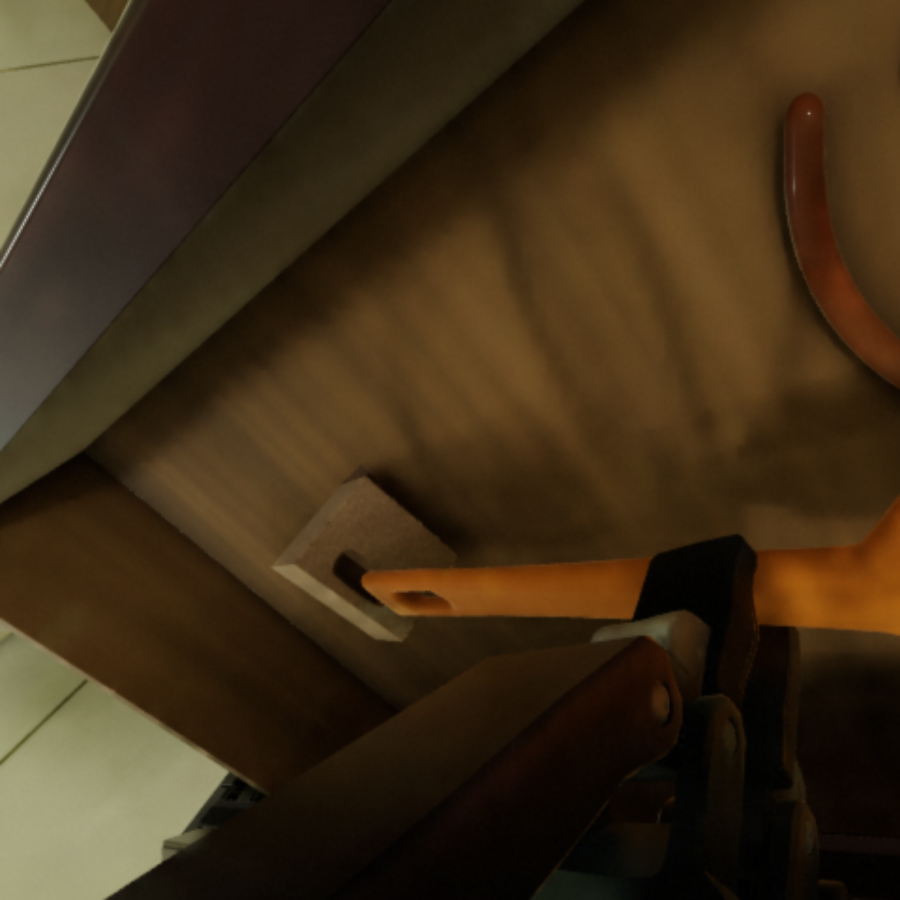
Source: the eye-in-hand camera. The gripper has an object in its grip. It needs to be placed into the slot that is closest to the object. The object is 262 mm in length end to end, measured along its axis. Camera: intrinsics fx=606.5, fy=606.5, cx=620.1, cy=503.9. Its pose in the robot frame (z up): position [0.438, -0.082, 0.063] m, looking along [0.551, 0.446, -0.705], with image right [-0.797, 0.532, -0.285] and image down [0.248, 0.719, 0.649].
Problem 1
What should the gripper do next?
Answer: Tilt the object's tail end 4 degrees toward the viewer, pivoting on its leading end. Move the object 6.1 mm toward the top of the picture and 5.0 mm away from the viewer. Then push it straight in.

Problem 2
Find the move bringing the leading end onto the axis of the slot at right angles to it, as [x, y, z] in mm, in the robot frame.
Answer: [-1.6, -0.6, -7.7]

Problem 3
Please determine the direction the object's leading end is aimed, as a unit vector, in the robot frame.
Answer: [0.98, -0.06, -0.17]

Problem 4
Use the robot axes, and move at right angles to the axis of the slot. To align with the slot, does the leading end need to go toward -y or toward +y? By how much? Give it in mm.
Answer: -y, 0.6 mm

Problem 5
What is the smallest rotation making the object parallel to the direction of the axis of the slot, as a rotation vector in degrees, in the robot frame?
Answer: [1, 2, 3]

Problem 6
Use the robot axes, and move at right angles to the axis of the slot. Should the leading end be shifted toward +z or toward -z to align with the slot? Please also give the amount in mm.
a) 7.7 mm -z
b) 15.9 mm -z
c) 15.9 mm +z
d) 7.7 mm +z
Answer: a
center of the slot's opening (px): (365, 579)
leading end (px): (383, 594)
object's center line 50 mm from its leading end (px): (466, 595)
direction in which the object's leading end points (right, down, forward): [-0.77, 0.09, 0.64]
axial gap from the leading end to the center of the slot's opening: 26.4 mm
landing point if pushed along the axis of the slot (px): (353, 595)
